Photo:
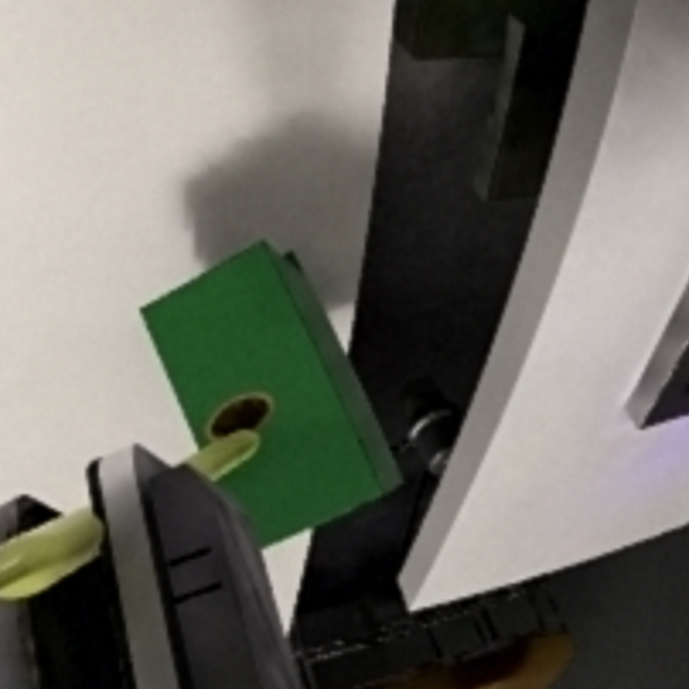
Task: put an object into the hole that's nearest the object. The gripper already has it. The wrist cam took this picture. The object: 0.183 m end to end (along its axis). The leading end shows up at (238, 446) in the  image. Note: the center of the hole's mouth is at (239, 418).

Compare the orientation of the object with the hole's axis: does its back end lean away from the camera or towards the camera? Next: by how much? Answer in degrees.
Towards, 3°
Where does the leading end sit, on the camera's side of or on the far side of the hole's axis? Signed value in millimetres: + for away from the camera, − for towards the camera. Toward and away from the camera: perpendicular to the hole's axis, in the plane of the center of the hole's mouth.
-5.5
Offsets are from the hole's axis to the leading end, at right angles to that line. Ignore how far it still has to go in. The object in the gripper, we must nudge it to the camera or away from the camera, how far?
Away from the camera, 5.5 mm.
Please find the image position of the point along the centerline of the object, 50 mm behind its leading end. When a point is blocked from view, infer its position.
(169, 486)
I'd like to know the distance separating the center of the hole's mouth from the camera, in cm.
20.5 cm
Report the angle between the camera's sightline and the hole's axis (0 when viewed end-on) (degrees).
16°
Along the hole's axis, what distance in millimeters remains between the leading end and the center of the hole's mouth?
Can't tell exactly at this size: about 13 to 34 mm. A closer look would settle it.
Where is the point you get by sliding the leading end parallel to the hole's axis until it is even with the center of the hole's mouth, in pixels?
(259, 445)
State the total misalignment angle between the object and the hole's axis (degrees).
8°
